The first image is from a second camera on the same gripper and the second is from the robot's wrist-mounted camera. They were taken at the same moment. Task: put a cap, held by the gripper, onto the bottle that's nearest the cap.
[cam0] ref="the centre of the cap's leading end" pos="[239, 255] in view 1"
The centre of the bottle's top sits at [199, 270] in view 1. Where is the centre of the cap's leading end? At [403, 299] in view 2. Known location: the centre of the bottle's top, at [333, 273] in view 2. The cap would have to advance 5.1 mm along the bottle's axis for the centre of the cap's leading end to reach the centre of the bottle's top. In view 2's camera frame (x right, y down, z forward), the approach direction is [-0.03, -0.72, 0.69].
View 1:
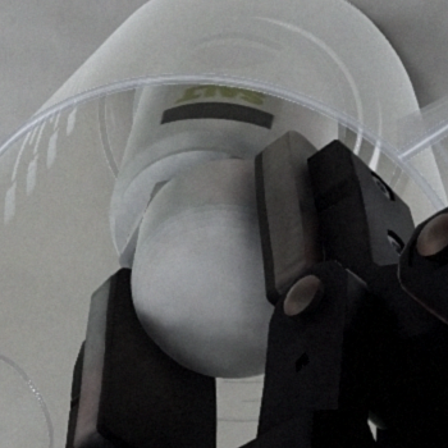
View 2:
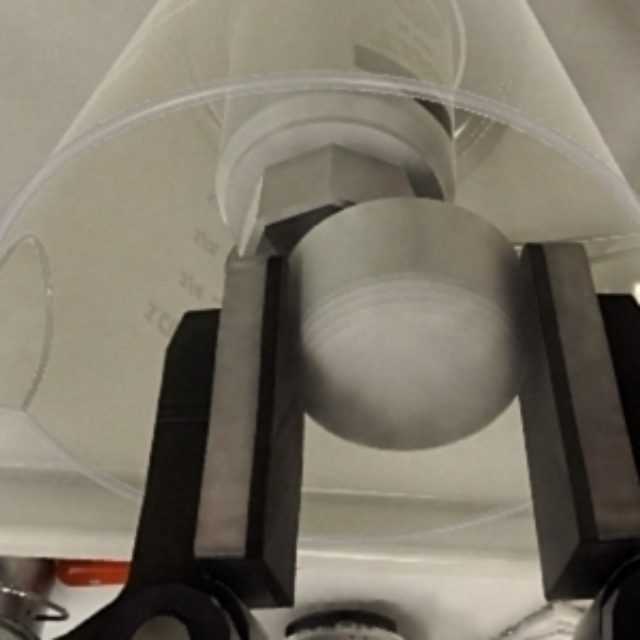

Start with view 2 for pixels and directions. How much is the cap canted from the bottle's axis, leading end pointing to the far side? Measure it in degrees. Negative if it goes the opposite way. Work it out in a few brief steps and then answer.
If it were straight, the cap would be seen about 45° from end-on
It's seen about 42° from end-on
Its tail end leans 45 - 42 = 3° to the near side, so its leading end points to the far side
=> 3

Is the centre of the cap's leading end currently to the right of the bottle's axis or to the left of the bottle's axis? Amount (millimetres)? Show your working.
Leading end at [403, 299], bottle at [333, 273]
Gap along the axis ≈ 5.1 mm
Pushed straight on, it lands at [402, 272]
Its miss has a component of 68.3 px right
Scale that way ≈ 7.36 px/mm
Offset = 68.3 / 7.36 = 9.3 mm
=> Right, 9.3 mm
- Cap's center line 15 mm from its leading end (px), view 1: [225, 300]
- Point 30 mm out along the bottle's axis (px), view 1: [171, 374]
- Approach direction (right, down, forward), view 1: [0.08, -0.46, 0.89]
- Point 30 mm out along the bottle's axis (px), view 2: [324, 461]
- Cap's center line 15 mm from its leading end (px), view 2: [407, 384]
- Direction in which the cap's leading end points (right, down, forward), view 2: [-0.03, -0.68, 0.73]
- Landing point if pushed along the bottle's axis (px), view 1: [242, 240]

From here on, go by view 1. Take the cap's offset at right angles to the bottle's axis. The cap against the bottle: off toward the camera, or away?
toward the camera

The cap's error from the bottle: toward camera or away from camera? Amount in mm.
Toward camera, 7.4 mm.
